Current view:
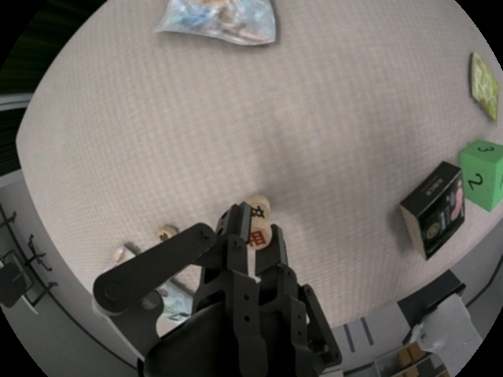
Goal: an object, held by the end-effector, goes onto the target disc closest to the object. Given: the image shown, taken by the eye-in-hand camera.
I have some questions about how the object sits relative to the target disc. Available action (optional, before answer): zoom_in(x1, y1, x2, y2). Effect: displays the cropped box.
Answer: zoom_in(210, 180, 310, 280)
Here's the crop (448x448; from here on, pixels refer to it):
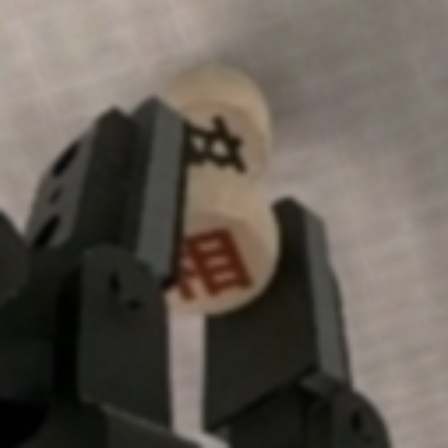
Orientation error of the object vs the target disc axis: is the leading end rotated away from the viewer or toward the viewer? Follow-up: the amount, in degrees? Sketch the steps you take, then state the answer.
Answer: If it were straight, the object would be seen about 32° from end-on
It's seen about 42° from end-on
Its tail end leans 42 - 32 = 10° away from the viewer, so its leading end points toward the viewer
Answer: 10 deg toward
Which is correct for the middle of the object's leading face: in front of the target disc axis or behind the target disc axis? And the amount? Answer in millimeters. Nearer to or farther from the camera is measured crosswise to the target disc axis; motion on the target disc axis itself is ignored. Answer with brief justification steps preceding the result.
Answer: Leading end at (199,219), target disc at (208,153)
Gap along the axis ≈ 31.6 mm
Pushed straight on, it lands at (207,132)
Its miss has a component of 20.2 px toward the viewer
Scale that way ≈ 4.64 px/mm
Offset = 20.2 / 4.64 = 4.4 mm
Answer: 4.4 mm in front
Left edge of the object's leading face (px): (125,213)
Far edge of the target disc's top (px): (204,204)
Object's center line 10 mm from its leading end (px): (197,262)
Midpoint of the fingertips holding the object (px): (198,217)
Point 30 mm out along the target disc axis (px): (201,236)
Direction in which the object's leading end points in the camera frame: [0.05, -0.49, 0.87]
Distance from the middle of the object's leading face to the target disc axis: 4.4 mm
